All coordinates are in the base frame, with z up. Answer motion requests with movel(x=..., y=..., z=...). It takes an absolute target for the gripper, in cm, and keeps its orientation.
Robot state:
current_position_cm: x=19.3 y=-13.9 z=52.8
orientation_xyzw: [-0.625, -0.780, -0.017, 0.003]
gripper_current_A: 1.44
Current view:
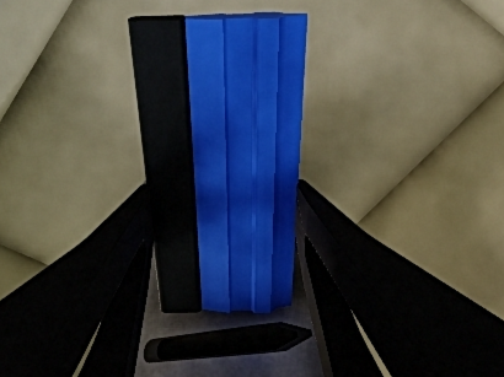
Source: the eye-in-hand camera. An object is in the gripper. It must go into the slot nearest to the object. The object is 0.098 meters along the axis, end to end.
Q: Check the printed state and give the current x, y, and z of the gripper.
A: x=19.3 y=-13.9 z=52.8
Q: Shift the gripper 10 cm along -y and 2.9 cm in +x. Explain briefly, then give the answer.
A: Now at x=19.3 y=-13.9 z=52.8
Move by x=2.9 y=-10.0 z=0.0
x: 19.3 + 2.9 = 22.2
y: -13.9 - 10.0 = -23.9
z: 52.8 + 0.0 = 52.8
=> movel(x=22.2, y=-23.9, z=52.8)
